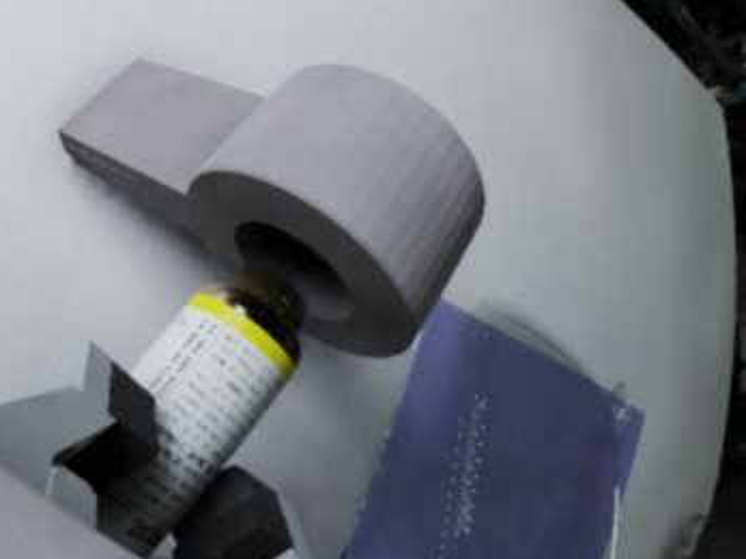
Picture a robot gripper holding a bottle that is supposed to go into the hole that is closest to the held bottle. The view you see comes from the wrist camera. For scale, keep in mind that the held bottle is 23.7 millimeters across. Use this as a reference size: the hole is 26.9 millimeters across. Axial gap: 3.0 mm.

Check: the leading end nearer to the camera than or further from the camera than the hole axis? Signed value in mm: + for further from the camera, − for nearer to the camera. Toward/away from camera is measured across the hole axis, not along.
5.1
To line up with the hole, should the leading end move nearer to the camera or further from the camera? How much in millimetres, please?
5.1 mm nearer
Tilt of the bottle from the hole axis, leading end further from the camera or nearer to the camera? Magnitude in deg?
1° nearer
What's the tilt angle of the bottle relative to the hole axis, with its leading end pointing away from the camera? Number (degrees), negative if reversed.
-1
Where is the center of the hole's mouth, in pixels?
(292, 273)
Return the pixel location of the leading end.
(276, 292)
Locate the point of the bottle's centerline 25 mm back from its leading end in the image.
(196, 395)
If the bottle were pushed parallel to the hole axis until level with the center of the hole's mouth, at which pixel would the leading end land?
(285, 281)
